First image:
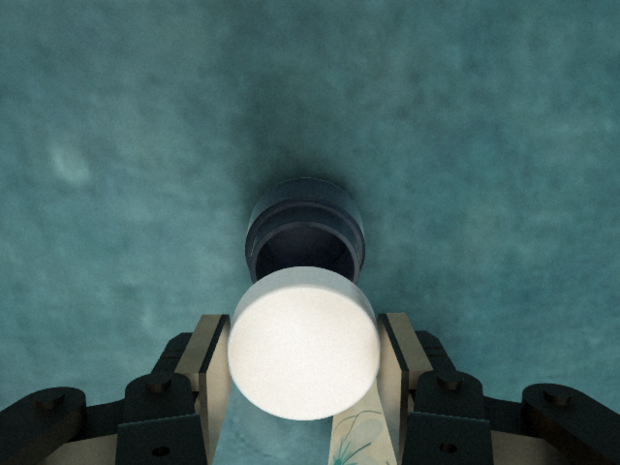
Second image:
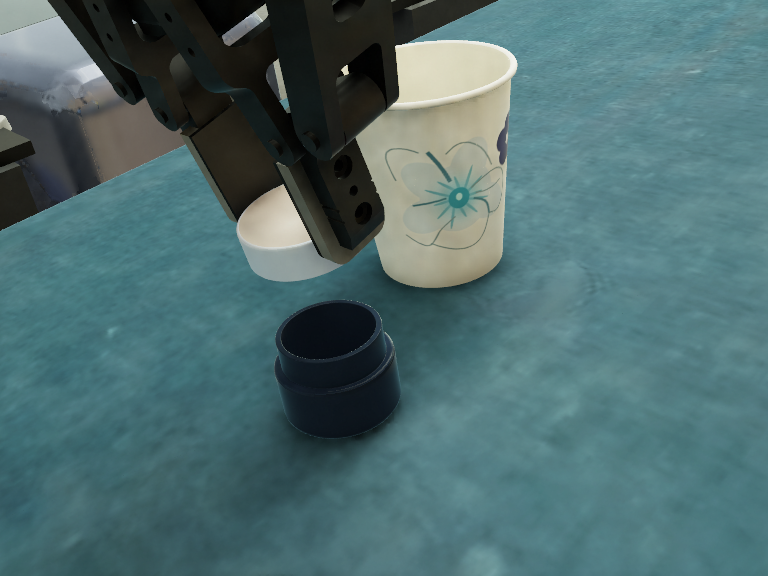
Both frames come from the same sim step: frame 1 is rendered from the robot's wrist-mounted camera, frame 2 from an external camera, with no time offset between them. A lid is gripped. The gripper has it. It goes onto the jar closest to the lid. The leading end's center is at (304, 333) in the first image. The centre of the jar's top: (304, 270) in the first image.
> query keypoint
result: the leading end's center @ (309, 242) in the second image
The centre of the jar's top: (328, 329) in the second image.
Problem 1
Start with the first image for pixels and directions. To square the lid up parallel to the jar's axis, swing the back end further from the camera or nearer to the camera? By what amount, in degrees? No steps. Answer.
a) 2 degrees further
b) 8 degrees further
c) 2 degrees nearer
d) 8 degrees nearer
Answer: b

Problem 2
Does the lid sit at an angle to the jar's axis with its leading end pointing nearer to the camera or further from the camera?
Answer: Further

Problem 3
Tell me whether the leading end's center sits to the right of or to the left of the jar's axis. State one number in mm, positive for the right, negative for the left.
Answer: +0.3

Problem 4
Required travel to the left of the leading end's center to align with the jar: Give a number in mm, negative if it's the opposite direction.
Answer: +0.3
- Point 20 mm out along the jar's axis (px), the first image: (303, 304)
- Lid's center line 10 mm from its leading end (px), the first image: (304, 352)
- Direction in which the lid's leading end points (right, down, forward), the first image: [-0.01, -0.33, 0.94]
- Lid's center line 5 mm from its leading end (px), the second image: (305, 228)
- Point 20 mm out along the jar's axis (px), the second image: (317, 278)
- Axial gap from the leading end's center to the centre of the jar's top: 33.5 mm
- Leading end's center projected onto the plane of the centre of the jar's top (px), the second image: (328, 328)
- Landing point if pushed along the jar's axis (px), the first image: (305, 270)

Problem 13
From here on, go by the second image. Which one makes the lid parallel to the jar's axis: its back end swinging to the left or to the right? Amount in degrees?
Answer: Right, 7 degrees
